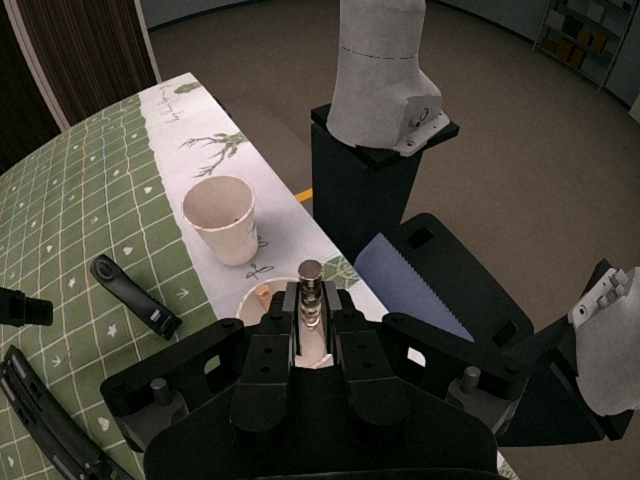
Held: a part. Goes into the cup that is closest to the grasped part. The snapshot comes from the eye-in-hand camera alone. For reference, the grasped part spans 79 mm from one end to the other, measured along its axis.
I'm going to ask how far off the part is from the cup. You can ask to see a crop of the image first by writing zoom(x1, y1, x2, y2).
zoom(150, 180, 390, 420)
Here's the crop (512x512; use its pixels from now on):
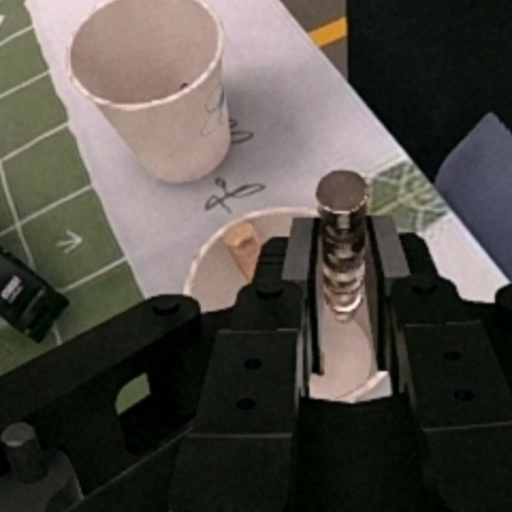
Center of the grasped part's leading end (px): (343, 312)
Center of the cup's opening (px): (291, 304)
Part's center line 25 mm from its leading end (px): (343, 284)
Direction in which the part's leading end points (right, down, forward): [-0.02, 0.59, 0.81]
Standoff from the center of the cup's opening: 5 mm
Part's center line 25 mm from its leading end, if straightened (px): (341, 285)
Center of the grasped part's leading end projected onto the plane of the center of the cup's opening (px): (344, 317)
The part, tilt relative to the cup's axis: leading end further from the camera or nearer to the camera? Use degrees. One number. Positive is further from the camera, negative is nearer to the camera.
-0.9
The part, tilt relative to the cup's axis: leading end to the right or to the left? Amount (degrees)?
Left, 1.3°
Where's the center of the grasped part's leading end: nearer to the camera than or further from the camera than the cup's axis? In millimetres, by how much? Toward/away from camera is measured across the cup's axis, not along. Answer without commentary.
Nearer, 8 mm
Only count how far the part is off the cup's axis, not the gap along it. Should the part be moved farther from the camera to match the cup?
Yes
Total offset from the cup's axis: 18 mm
